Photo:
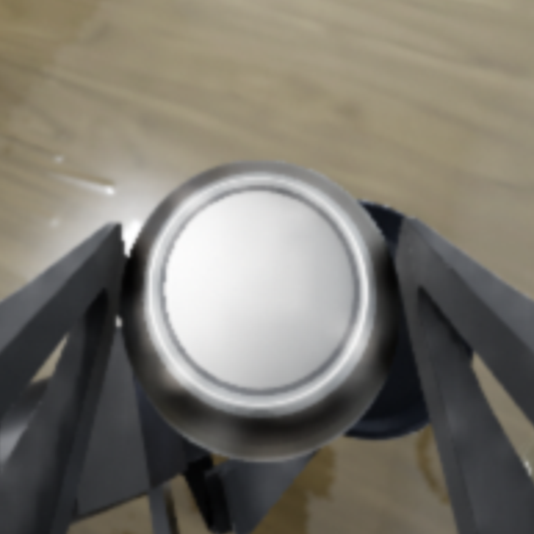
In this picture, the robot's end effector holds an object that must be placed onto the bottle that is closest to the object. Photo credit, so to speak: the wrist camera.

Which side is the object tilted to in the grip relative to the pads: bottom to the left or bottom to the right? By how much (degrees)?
0°
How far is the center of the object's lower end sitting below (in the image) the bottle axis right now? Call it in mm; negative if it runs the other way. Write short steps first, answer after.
Bottom at (259, 291), bottle at (359, 304)
Gap along the axis ≈ 18.5 mm
Pushed straight on, it lands at (261, 305)
Its miss has a component of 0.1 px toward the bottom of the picture
Scale that way ≈ 4.02 px/mm
Offset = 0.1 / 4.02 = 0.0 mm
Answer: 0.0
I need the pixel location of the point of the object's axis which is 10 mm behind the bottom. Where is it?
(258, 281)
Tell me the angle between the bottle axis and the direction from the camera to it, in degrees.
13°
